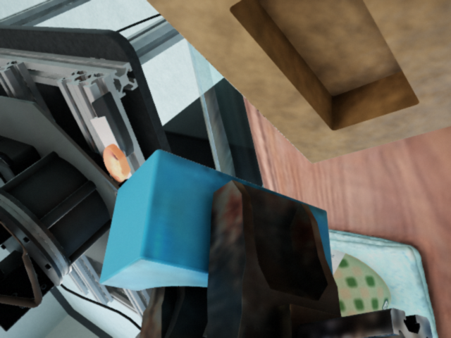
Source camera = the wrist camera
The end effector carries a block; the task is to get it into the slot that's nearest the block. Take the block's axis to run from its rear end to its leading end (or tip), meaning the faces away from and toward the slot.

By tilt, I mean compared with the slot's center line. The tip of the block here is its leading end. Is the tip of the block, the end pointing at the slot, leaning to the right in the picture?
No

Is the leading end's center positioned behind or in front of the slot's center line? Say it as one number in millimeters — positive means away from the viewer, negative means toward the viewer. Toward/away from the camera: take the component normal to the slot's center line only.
25.9

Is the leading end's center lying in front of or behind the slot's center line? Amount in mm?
behind, 25.9 mm

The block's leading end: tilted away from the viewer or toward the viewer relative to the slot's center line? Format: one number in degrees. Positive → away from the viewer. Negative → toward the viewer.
-1

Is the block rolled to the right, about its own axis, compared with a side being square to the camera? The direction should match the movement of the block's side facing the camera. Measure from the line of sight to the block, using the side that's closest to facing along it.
yes

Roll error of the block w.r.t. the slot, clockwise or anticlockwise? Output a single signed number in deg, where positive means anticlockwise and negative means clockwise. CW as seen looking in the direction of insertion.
17

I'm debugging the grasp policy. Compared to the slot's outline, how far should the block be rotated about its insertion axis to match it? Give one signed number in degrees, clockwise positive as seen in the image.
17°

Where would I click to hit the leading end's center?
(225, 200)

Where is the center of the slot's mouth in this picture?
(332, 60)

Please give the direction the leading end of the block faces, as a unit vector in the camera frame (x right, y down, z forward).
[0.04, -0.86, 0.51]

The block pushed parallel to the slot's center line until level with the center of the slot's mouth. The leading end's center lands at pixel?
(240, 108)

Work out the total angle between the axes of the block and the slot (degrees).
6 degrees
